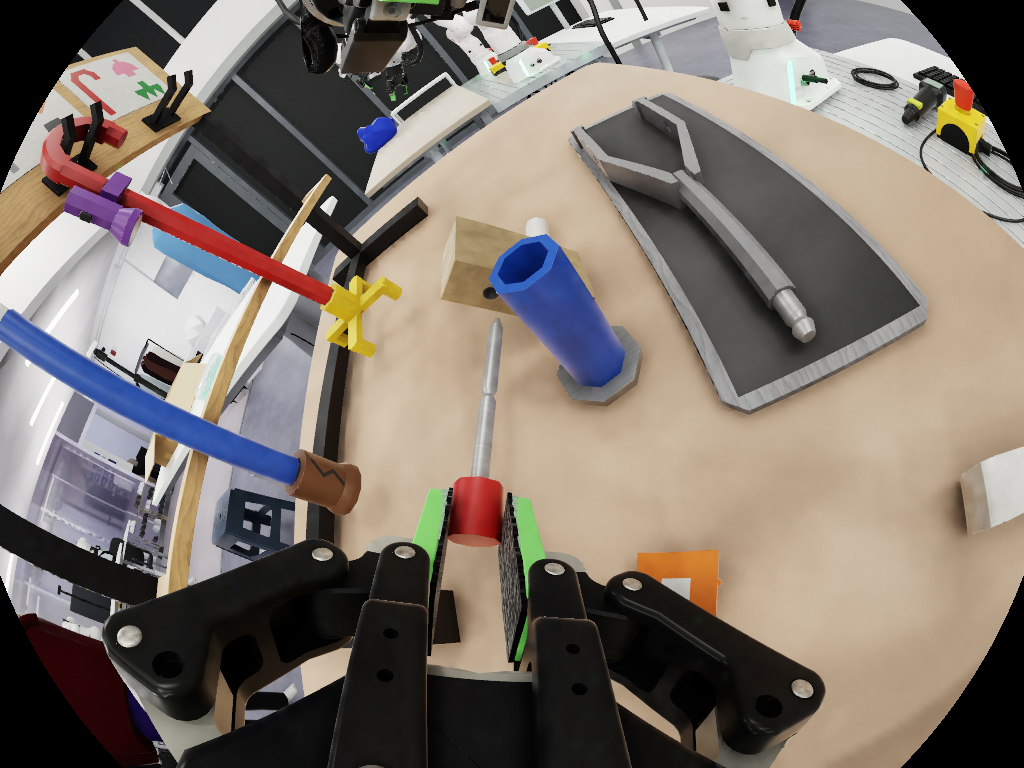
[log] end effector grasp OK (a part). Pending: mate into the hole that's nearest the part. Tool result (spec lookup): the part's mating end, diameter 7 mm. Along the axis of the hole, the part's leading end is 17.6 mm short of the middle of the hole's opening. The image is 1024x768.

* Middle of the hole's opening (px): (491, 293)
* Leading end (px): (497, 319)
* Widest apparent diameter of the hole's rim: 14 px
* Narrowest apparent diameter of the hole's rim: 11 px
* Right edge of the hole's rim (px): (498, 292)
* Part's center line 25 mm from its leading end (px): (493, 355)
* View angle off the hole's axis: 40 degrees
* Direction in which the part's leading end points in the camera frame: [0.05, -0.79, 0.61]
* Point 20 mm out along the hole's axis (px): (493, 318)
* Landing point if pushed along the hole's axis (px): (494, 296)
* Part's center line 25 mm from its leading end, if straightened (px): (501, 356)
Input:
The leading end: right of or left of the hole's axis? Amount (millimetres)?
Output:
2 mm right
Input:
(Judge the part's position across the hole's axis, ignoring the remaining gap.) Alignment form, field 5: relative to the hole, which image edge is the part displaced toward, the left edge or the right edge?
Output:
Right edge
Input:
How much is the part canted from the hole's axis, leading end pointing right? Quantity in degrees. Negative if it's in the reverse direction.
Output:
9
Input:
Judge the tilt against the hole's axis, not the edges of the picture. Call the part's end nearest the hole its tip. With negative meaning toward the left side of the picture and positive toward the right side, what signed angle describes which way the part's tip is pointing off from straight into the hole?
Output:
+9°
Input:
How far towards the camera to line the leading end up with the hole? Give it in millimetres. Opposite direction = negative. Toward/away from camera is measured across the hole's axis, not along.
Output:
3
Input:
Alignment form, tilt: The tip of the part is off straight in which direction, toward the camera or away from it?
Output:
The tip is off straight by 2° away from the camera.
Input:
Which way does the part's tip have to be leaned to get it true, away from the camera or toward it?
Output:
Toward
